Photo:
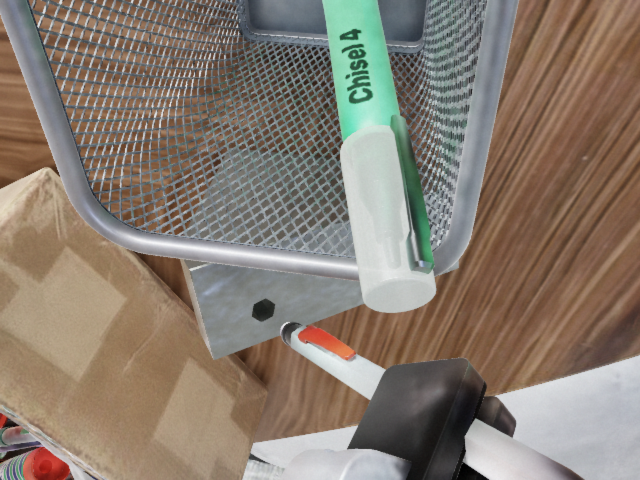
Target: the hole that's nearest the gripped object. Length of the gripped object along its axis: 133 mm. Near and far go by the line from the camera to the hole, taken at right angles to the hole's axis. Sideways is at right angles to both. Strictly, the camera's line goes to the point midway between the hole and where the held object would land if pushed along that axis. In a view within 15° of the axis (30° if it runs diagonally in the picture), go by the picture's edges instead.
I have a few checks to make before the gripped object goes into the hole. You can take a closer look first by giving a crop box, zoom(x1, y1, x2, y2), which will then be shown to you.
zoom(190, 250, 370, 430)
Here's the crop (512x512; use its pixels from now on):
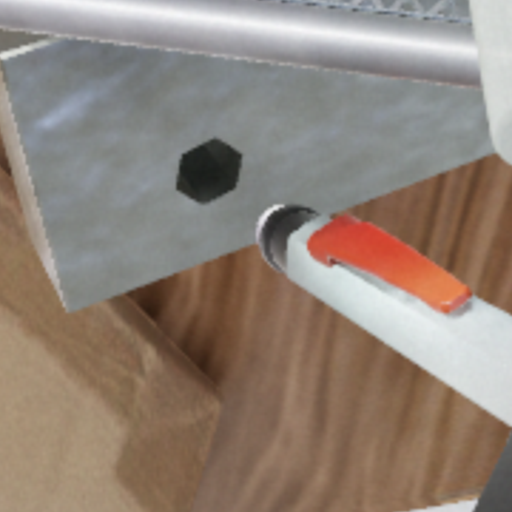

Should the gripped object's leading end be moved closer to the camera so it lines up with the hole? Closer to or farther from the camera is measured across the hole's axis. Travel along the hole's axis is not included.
no

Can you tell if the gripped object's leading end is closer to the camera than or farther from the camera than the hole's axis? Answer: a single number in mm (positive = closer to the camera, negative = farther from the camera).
5

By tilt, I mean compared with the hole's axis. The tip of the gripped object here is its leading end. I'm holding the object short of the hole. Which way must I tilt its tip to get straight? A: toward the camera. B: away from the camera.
A
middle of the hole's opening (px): [209, 171]
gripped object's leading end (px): [280, 231]
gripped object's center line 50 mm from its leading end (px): [483, 353]
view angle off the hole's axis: 34 degrees
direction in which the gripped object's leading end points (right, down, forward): [-0.40, -0.07, 0.91]
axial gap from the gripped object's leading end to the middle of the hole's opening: 26 mm
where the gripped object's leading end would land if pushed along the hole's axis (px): [205, 133]
